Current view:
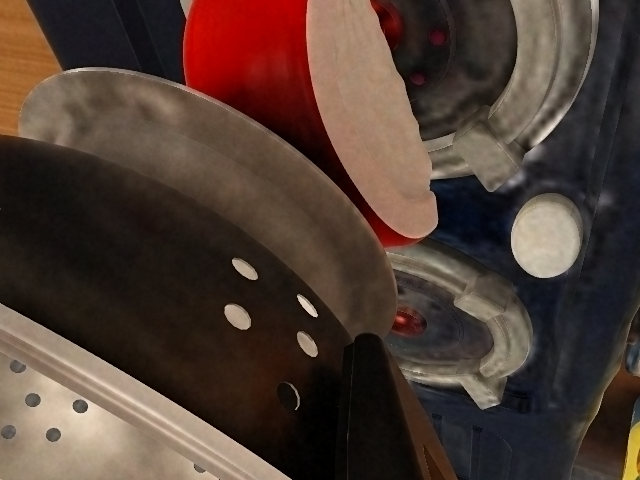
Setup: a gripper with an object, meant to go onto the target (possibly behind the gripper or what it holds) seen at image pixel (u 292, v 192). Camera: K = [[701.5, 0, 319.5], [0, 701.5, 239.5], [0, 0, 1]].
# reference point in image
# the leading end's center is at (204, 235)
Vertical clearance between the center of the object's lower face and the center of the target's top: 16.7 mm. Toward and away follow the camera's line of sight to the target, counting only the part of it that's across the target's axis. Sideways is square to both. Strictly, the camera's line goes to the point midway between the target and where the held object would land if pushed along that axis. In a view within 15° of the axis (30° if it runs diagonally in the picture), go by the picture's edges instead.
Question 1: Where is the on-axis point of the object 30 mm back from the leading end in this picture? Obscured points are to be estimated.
(87, 416)
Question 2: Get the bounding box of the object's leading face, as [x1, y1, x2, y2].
[21, 65, 400, 353]
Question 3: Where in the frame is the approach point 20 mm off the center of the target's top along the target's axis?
(239, 288)
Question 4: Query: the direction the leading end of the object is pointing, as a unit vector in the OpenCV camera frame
[0.39, -0.75, 0.53]
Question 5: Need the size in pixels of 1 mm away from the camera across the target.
3.5
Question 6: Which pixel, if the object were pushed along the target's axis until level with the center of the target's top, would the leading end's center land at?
(253, 157)
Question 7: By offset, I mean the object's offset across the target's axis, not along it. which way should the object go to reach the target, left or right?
right
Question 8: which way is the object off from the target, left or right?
left
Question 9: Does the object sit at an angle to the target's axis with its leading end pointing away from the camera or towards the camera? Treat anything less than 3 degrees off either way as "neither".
neither
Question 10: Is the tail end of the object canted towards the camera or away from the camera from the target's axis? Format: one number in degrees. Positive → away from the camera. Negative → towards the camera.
1
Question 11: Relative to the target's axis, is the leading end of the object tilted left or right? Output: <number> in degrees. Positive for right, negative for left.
1
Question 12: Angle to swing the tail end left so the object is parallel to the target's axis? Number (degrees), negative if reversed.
-1
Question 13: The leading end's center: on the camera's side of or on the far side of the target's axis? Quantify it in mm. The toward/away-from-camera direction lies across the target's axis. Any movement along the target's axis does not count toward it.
camera's side, 2.9 mm
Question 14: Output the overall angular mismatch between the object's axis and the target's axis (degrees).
1 degree
